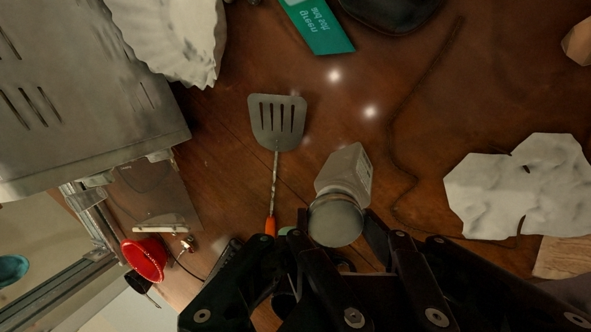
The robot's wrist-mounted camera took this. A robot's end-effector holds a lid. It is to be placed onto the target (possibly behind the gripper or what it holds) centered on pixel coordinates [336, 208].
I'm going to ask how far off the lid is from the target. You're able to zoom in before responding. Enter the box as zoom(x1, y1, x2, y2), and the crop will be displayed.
zoom(280, 160, 380, 260)
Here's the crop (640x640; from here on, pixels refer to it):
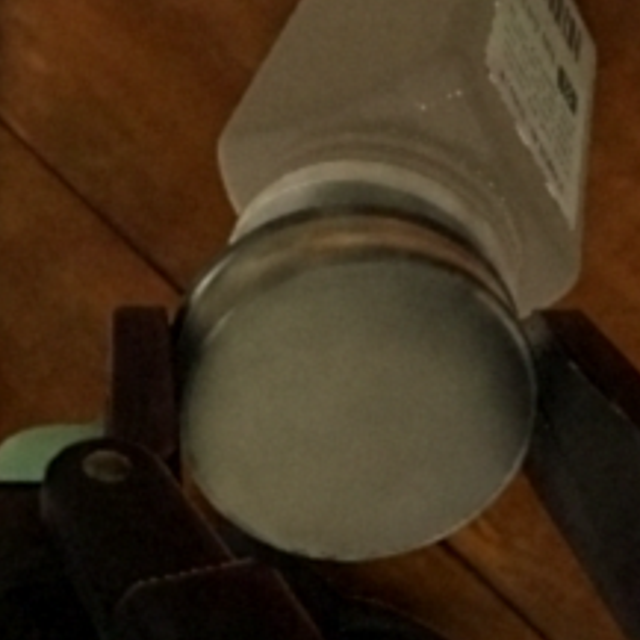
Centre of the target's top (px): (361, 307)
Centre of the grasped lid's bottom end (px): (342, 361)
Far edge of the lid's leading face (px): (307, 507)
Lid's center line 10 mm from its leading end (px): (356, 408)
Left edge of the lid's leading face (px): (167, 329)
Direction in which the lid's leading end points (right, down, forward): [0.01, -0.32, 0.95]
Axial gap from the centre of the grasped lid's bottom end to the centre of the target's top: 11.6 mm
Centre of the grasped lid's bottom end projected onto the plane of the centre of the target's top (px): (358, 306)
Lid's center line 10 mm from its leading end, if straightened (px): (326, 413)
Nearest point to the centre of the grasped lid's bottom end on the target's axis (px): (345, 361)
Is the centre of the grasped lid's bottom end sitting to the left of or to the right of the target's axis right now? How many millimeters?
Left, 0.4 mm
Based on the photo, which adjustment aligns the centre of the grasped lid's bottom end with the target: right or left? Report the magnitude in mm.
Right, 0.4 mm
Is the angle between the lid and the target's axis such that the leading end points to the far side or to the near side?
Far side
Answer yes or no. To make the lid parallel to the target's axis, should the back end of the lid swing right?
No
